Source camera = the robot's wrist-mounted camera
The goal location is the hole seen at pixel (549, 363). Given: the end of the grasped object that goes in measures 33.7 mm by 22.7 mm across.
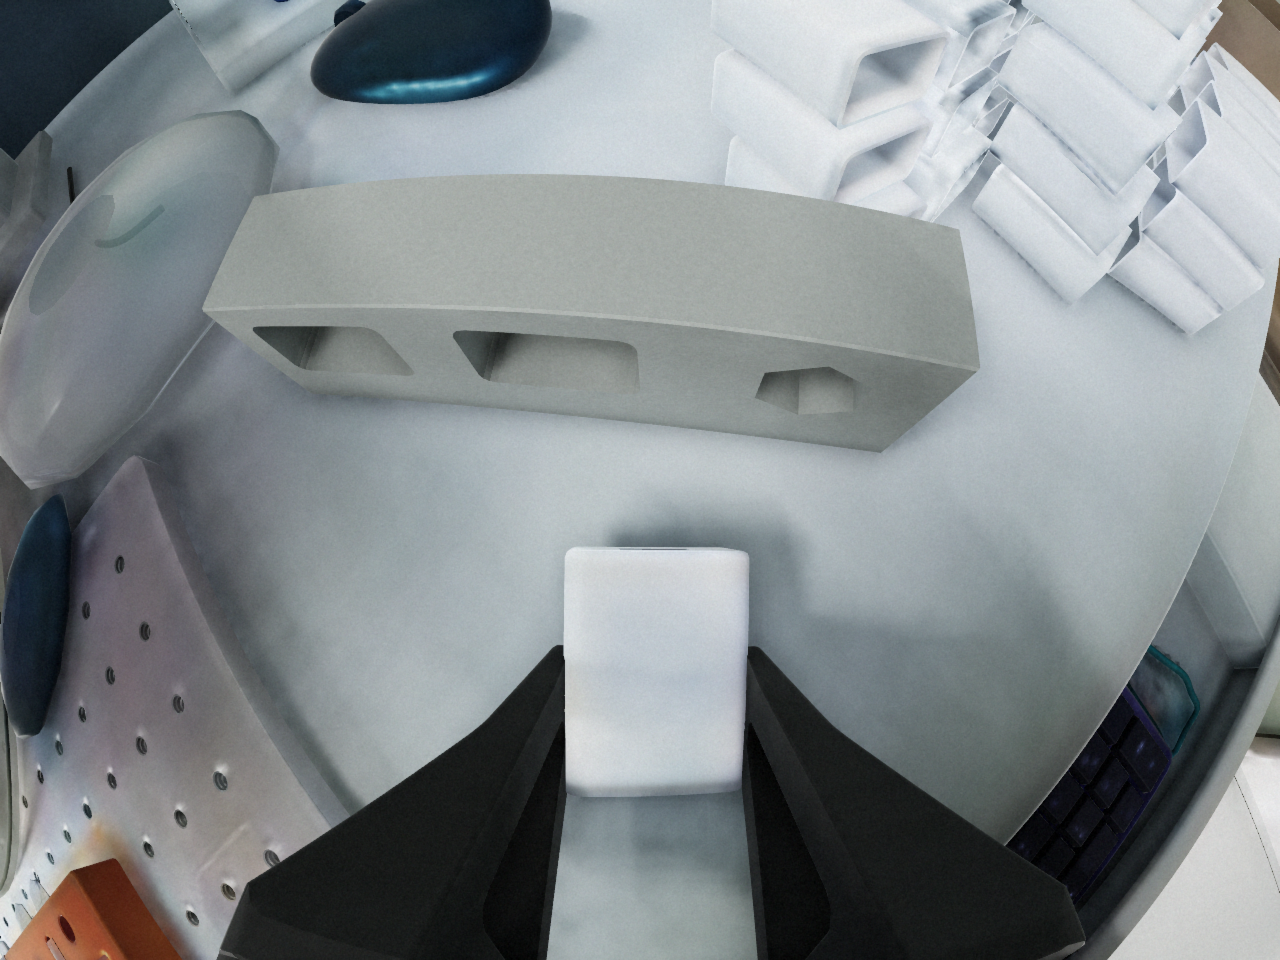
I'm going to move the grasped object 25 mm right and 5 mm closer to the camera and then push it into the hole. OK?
No. That move goes the wrong way. Swing the grasped object's rear end 8° left and 9° closer to the camera, pivoting on its leading end. Twist it 7° counterclockwise, as seen from its rear end. Move the grasped object 25 mm left and 5 mm closer to the camera. Then guide it straight in.
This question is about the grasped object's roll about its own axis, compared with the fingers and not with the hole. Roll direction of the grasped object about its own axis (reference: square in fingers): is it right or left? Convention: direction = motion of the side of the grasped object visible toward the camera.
Right
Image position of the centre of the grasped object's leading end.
(654, 549)
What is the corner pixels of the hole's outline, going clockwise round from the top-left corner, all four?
(447, 329), (636, 342), (640, 395), (483, 381)
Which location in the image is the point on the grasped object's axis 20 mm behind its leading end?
(652, 651)
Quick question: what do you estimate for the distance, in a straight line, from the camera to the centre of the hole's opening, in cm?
11.4 cm
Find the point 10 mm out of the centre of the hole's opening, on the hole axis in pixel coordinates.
(540, 410)
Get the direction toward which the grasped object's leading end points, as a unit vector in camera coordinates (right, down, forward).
[0.01, -1.00, 0.08]
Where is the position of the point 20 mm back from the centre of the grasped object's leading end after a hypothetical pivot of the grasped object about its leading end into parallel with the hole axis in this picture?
(640, 652)
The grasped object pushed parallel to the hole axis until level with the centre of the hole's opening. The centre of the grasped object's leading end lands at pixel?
(673, 393)
